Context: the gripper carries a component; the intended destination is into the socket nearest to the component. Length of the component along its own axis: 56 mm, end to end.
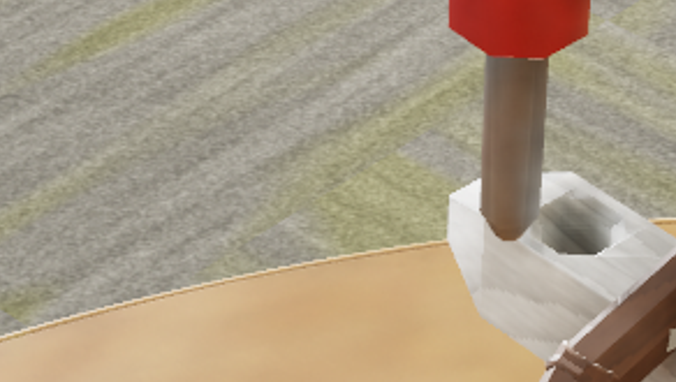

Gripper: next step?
Swing the component's upper end 4 degrees away from the camera, pivoting on its bottom. Shift the component 6.9 mm right and 4.5 mm away from the camera. Then slide it straight in.
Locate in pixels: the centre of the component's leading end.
(508, 234)
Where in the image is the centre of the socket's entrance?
(577, 226)
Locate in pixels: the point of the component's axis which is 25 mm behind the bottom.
(518, 35)
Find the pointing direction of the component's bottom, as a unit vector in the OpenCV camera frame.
[-0.08, 0.73, 0.68]
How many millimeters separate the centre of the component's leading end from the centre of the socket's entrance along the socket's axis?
1.8 mm
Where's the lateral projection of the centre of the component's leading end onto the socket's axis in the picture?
(578, 212)
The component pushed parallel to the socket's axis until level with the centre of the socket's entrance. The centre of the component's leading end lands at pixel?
(507, 249)
